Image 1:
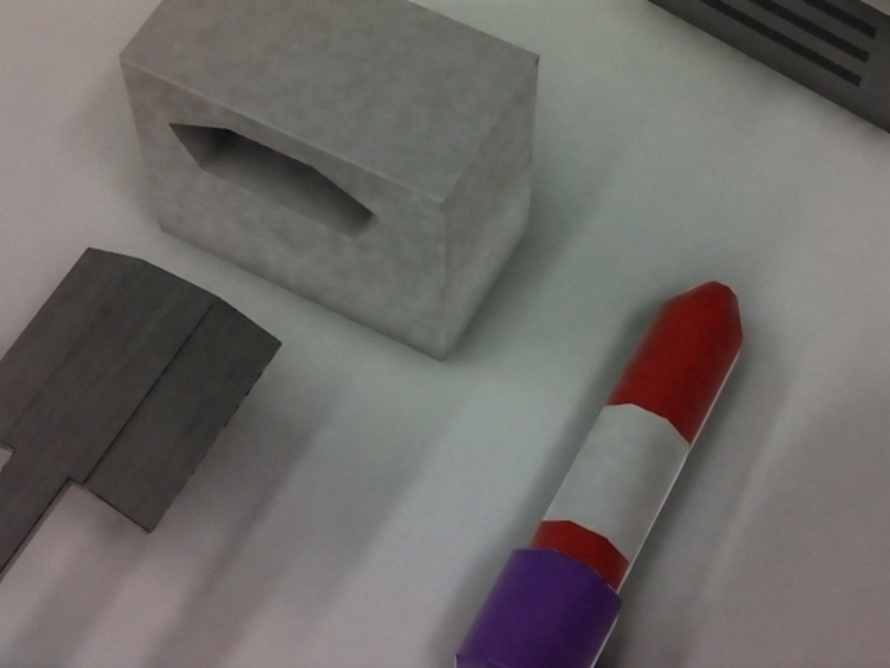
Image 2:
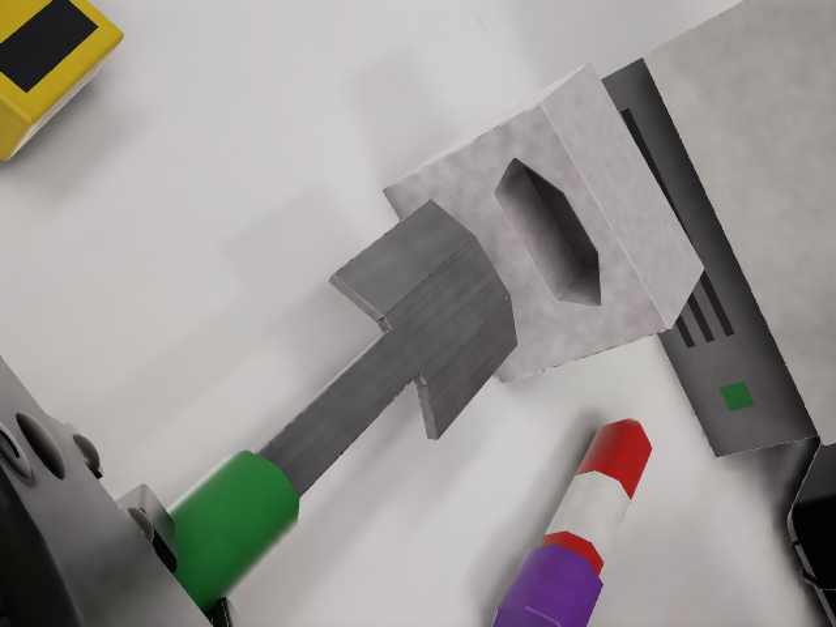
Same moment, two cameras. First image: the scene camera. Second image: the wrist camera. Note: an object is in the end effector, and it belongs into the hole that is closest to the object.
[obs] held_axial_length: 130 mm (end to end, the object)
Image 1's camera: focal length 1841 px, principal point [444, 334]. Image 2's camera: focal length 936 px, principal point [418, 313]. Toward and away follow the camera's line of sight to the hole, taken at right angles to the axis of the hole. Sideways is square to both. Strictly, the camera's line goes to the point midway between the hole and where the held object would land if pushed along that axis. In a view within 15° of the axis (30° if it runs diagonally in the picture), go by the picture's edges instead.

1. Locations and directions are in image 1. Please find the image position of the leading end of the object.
[185, 298]
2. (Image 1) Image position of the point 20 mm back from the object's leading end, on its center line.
[116, 393]
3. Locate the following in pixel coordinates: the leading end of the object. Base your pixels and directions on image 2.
[470, 274]
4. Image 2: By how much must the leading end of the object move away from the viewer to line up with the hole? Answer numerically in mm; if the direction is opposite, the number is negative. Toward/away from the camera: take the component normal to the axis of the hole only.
-7.7
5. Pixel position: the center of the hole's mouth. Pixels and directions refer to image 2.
[552, 235]
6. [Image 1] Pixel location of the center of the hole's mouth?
[273, 176]
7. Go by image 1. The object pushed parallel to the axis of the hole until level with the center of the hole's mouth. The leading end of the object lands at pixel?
[255, 199]
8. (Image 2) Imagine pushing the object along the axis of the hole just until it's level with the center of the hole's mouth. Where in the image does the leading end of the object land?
[510, 233]
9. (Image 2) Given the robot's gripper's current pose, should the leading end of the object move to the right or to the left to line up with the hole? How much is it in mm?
7.5 mm right
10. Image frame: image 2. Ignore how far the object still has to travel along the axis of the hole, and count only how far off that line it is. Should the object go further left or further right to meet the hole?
right
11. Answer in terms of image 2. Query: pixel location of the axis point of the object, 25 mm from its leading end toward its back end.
[414, 328]
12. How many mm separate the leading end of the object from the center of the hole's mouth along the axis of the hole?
22.1 mm
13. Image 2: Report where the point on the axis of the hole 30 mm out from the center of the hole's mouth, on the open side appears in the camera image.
[500, 294]
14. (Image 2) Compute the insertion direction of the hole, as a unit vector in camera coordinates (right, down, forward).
[0.47, -0.47, 0.75]
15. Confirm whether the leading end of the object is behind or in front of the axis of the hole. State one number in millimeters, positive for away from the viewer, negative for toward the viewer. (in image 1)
10.7
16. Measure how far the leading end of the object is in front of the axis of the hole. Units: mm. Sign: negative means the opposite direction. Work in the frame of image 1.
-10.7
